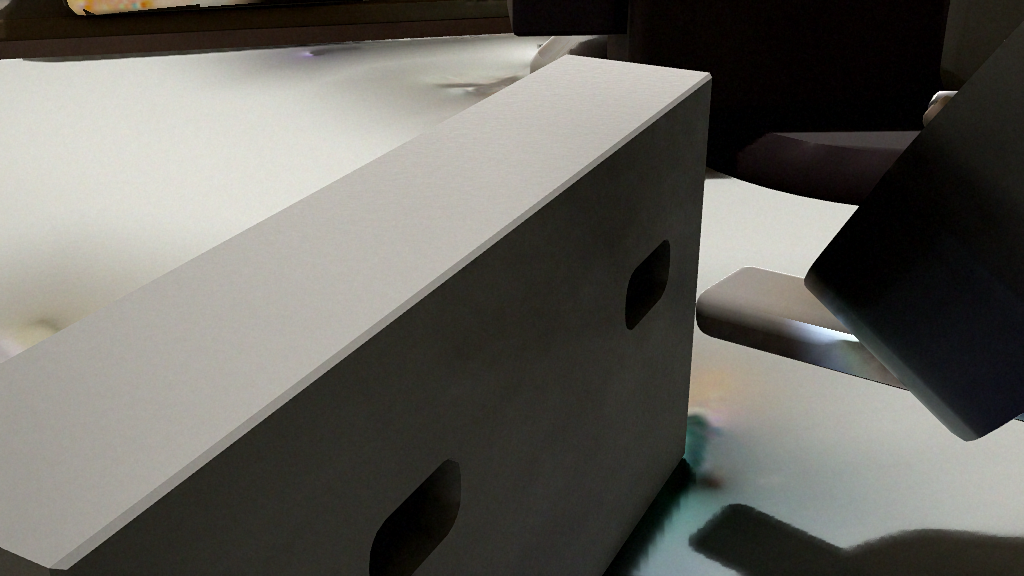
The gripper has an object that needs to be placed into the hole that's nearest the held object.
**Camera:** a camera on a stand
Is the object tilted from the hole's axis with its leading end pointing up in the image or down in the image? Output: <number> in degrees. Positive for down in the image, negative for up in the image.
-2
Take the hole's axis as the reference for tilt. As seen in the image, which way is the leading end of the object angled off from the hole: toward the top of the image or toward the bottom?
top
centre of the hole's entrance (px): [648, 284]
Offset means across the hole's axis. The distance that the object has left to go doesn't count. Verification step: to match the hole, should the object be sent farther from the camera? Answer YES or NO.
NO
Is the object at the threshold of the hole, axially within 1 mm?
no
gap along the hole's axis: 7.1 mm
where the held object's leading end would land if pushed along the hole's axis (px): [671, 287]
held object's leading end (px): [715, 296]
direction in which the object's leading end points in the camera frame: [-0.75, -0.21, 0.63]
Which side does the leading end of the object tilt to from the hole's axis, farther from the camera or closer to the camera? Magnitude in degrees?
farther, 14 degrees
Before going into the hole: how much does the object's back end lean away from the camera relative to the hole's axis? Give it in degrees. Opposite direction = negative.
-14
